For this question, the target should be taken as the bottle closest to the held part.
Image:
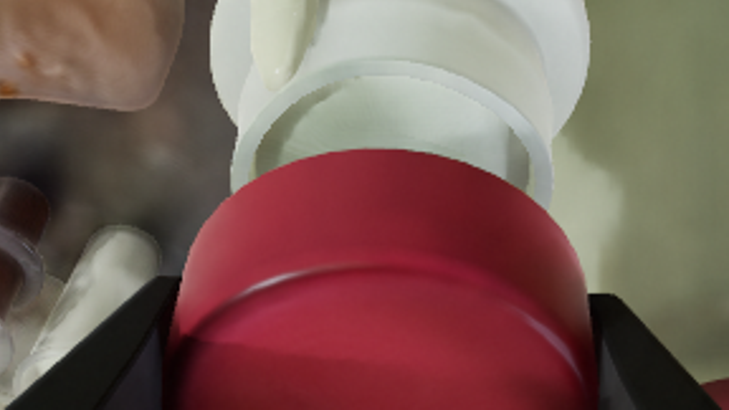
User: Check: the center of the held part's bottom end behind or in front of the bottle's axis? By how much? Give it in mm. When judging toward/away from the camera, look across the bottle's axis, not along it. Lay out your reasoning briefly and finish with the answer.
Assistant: Leading end at (384, 305), bottle at (385, 188)
Gap along the axis ≈ 12.1 mm
Pushed straight on, it lands at (389, 214)
Its miss has a component of 25.4 px away from the viewer
Scale that way ≈ 7.17 px/mm
Offset = 25.4 / 7.17 = 3.5 mm
=> Behind, 3.5 mm
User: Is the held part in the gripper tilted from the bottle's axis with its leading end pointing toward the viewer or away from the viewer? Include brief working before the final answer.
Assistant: If it were straight, the held part would be seen about 49° from end-on
It's seen about 47° from end-on
Its tail end leans 49 - 47 = 2° toward the viewer, so its leading end points away from the viewer
=> Away
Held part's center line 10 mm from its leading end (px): (379, 392)
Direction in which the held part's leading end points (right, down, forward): [0.04, -0.49, 0.87]
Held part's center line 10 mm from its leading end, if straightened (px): (379, 395)
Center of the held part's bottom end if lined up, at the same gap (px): (380, 278)
